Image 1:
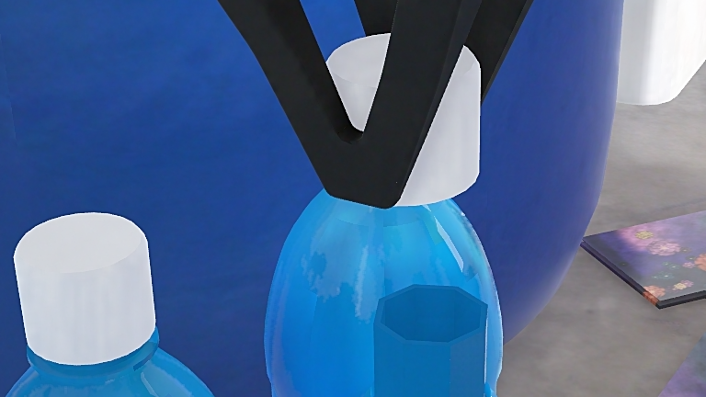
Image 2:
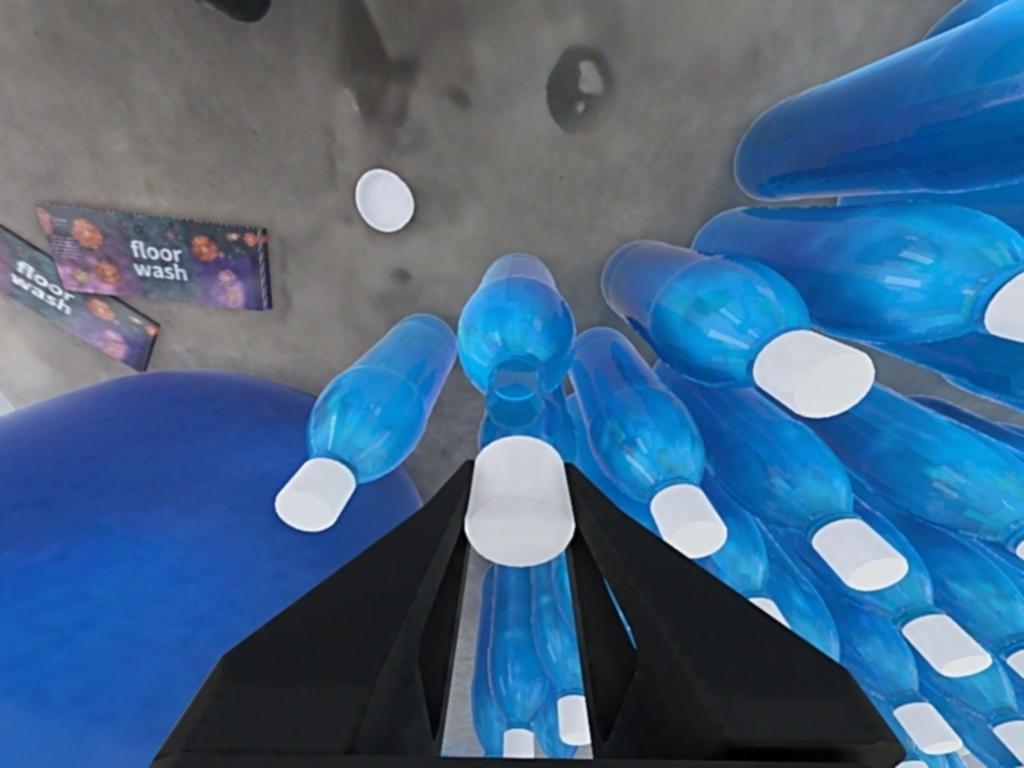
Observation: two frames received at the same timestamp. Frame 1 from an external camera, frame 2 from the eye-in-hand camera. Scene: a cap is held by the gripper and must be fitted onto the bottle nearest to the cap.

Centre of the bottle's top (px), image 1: (431, 314)
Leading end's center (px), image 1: (402, 169)
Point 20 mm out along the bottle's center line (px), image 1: (431, 232)
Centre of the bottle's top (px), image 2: (514, 406)
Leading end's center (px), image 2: (518, 472)
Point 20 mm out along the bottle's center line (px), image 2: (513, 434)
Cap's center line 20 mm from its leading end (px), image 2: (519, 521)
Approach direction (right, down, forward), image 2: [0.02, -0.46, 0.89]
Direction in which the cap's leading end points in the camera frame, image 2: [0.01, -0.46, 0.89]
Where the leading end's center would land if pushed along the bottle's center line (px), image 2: (519, 417)
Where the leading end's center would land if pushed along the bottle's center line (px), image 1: (403, 312)

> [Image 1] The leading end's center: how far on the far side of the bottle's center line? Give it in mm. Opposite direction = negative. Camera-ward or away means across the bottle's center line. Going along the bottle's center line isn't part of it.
0.5

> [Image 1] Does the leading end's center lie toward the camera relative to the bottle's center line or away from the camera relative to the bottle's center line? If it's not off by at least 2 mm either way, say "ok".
ok
